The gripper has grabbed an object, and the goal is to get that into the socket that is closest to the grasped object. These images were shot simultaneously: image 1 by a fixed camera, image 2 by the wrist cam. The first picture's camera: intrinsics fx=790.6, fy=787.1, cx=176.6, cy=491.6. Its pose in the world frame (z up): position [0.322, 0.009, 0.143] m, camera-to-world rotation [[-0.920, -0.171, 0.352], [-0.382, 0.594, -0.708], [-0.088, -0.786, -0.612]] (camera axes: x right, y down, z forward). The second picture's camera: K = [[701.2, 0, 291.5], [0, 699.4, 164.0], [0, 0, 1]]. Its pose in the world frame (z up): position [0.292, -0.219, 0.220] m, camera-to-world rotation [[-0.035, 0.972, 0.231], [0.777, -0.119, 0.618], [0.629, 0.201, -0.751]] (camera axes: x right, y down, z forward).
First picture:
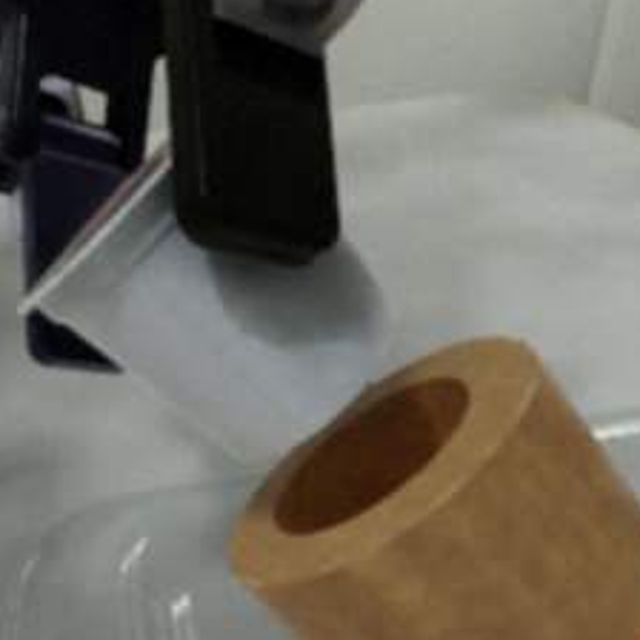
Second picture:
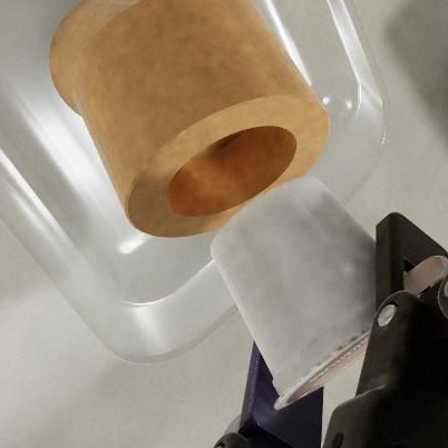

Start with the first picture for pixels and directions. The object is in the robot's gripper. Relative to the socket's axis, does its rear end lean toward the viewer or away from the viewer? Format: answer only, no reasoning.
Toward
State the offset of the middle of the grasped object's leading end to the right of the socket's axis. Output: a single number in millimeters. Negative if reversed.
0.5
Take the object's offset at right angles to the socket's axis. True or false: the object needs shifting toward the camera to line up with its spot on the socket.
False
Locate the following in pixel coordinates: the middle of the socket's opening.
(365, 454)
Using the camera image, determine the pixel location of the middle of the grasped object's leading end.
(311, 383)
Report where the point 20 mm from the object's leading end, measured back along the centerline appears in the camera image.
(232, 299)
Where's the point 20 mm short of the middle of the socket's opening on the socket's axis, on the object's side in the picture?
(297, 369)
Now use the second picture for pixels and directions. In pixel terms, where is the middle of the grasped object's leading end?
(266, 217)
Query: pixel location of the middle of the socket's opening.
(233, 173)
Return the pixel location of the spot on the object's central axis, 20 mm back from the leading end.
(306, 276)
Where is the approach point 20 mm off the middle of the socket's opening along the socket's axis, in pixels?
(264, 230)
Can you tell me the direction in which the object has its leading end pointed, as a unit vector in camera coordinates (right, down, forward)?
[-0.55, -0.76, 0.35]
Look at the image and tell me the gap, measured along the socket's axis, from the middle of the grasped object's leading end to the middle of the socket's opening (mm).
17.1
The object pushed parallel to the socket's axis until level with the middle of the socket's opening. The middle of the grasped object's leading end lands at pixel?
(239, 169)
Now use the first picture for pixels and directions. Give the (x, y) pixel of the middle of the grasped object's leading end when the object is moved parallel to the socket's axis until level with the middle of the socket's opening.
(370, 455)
